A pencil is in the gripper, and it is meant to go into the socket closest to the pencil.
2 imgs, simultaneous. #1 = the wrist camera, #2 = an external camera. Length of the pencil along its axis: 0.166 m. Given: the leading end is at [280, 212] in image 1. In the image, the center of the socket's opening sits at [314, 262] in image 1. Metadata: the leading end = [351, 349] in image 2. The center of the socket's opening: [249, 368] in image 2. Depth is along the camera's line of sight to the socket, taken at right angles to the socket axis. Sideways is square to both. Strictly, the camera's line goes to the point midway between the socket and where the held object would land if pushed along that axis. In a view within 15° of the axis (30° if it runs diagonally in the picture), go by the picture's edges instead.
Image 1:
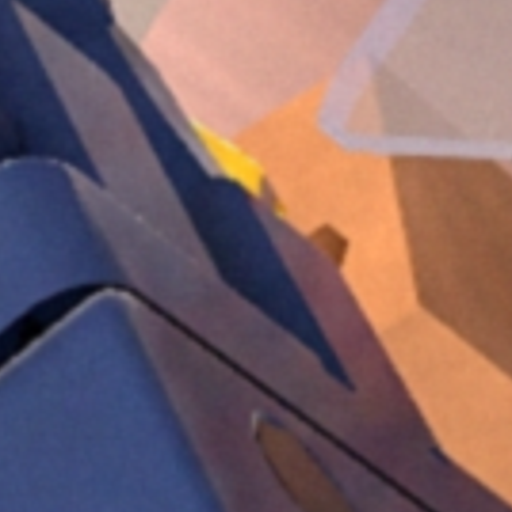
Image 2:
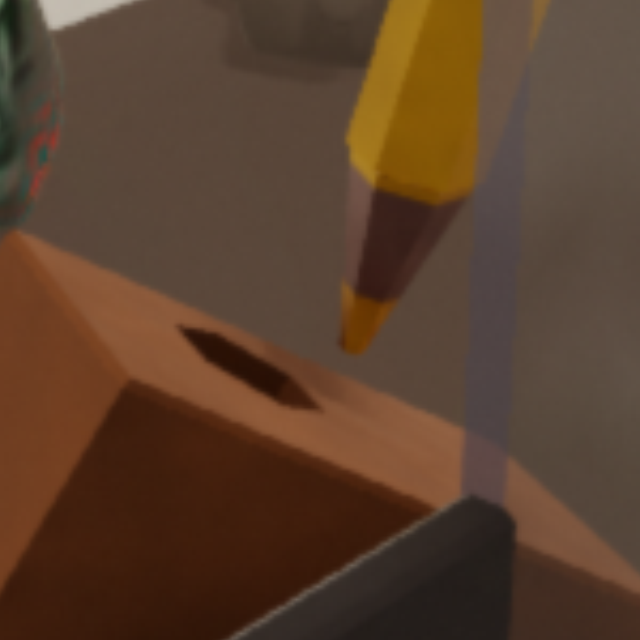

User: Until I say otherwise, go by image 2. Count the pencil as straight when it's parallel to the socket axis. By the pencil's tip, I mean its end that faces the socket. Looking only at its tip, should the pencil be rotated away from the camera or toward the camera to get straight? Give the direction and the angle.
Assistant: Toward the camera, 18°

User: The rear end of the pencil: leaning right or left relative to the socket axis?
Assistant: left

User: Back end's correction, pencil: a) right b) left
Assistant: a

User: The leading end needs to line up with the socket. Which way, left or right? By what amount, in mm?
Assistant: 4.1 mm left

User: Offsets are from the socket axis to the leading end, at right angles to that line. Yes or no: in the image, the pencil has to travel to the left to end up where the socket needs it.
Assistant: Yes

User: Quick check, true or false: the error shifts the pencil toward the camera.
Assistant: False

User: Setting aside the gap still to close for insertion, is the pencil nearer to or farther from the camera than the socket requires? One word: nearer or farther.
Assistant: farther
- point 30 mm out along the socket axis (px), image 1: [137, 122]
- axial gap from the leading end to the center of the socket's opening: 3.1 mm
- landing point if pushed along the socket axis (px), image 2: [322, 394]
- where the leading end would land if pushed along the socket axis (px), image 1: [298, 226]

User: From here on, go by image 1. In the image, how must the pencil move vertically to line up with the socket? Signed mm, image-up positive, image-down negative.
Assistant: -1.9 mm

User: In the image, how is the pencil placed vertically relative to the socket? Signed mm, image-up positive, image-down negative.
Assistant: +1.9 mm
